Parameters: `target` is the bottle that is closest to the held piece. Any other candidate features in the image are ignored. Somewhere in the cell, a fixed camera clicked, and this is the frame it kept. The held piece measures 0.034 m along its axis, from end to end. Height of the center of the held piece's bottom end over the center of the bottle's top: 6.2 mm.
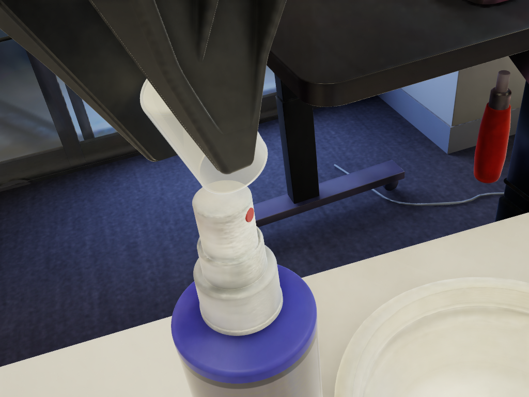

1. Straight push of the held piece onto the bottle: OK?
Not yet. Tilt the held piece's top 17.3° to the right and 14.2° further from the camera, pivoting on its leading end. Move the held piece 4.8 mm to the left and 7.0 mm nearer to the camera. Then push it straight on.
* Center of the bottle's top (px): [221, 196]
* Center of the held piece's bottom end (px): [232, 162]
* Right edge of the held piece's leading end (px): [267, 148]
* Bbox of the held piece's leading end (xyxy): [197, 132, 267, 194]
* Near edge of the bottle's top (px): [224, 215]
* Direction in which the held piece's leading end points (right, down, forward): [0.36, 0.54, 0.77]
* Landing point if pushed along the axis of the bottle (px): [235, 179]
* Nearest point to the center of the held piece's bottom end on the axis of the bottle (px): [218, 179]
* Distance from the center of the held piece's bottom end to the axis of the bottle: 8.5 mm
